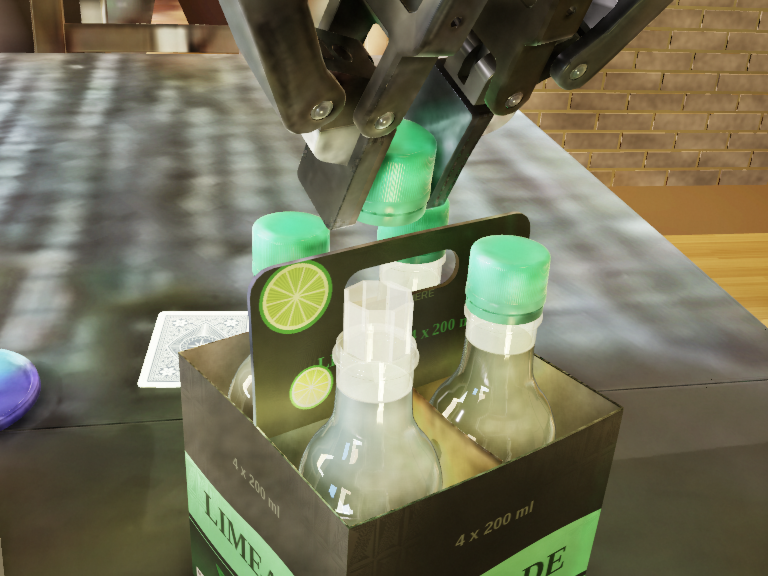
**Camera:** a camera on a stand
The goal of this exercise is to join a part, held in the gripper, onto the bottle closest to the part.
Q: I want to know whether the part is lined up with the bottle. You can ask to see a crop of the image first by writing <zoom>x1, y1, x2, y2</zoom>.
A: <zoom>220, 150, 480, 410</zoom>
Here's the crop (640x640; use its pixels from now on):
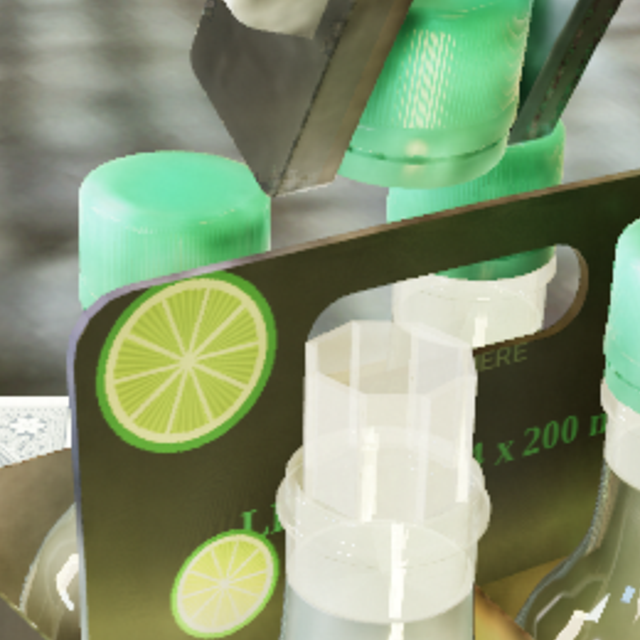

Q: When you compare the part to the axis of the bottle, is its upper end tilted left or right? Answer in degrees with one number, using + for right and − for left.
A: 5

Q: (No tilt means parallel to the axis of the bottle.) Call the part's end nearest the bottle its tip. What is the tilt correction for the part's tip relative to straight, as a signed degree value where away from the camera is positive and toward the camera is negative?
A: -8°

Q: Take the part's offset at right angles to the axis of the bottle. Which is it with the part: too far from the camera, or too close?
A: Too far from the camera, 2.0 mm.

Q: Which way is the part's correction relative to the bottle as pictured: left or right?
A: Right

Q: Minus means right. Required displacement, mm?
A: -0.8 mm

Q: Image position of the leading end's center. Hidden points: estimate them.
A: (393, 130)

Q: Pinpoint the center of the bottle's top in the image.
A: (390, 359)

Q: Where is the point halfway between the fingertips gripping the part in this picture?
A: (370, 106)

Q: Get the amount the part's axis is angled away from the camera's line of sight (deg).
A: 61°

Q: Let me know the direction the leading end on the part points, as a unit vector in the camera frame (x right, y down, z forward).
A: [-0.13, 0.81, 0.57]

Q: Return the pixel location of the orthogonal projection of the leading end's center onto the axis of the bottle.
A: (400, 137)

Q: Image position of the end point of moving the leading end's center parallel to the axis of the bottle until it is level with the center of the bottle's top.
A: (384, 351)
